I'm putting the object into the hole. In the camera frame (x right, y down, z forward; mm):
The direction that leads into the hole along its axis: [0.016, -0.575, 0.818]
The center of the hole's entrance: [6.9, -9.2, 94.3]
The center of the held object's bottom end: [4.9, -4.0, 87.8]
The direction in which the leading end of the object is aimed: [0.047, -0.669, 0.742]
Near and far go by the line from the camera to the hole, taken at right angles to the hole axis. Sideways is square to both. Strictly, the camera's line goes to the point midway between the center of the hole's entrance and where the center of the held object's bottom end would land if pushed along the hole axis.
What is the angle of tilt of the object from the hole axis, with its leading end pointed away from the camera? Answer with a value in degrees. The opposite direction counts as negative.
-6.7
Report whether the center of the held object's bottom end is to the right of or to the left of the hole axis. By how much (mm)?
2 mm left
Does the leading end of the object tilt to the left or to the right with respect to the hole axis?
right
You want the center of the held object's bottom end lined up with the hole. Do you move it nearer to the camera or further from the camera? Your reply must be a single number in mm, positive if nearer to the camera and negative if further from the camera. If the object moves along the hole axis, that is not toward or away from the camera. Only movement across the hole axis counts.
0
